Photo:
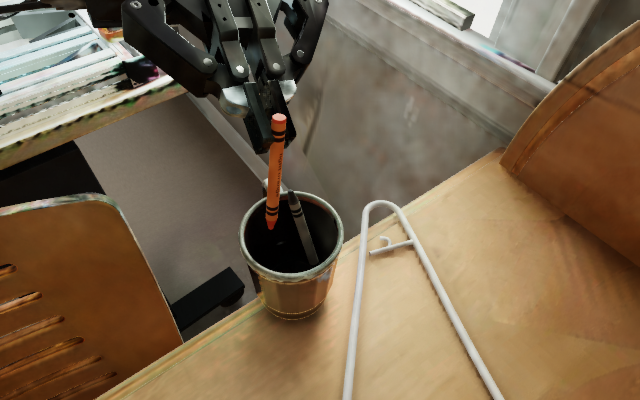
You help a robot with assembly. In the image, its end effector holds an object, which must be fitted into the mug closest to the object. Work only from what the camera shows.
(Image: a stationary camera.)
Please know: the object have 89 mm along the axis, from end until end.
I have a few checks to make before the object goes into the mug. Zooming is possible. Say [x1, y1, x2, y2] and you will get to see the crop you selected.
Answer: [180, 70, 420, 310]
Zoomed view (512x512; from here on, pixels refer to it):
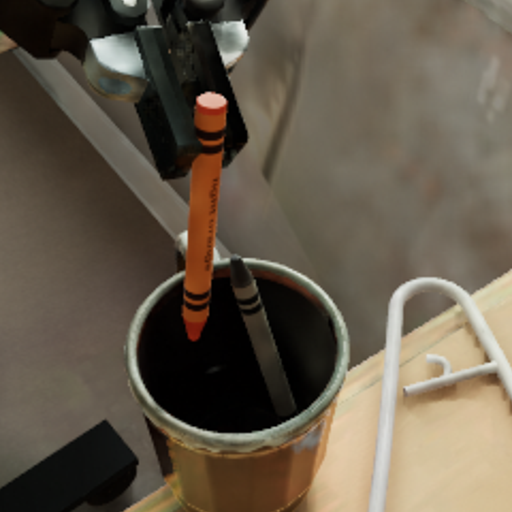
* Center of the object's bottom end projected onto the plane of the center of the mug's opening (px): [193, 339]
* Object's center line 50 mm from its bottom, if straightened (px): [183, 236]
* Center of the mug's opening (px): [237, 342]
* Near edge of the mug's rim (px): [245, 433]
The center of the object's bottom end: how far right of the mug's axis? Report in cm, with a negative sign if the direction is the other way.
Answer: -1.41
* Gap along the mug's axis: 0.10 cm
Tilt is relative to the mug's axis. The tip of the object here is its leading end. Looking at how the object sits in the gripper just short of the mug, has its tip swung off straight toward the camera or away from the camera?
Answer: Its tip has swung 8° toward the camera.
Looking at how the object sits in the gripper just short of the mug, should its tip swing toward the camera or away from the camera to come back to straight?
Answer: Its tip should swing 8° away from the camera.
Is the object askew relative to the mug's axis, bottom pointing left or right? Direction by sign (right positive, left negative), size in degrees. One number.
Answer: -7
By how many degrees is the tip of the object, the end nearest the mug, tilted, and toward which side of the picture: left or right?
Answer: 7° to the left
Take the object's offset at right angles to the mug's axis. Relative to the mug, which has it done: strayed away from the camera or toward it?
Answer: away
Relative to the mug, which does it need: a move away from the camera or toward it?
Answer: toward
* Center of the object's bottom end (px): [193, 337]
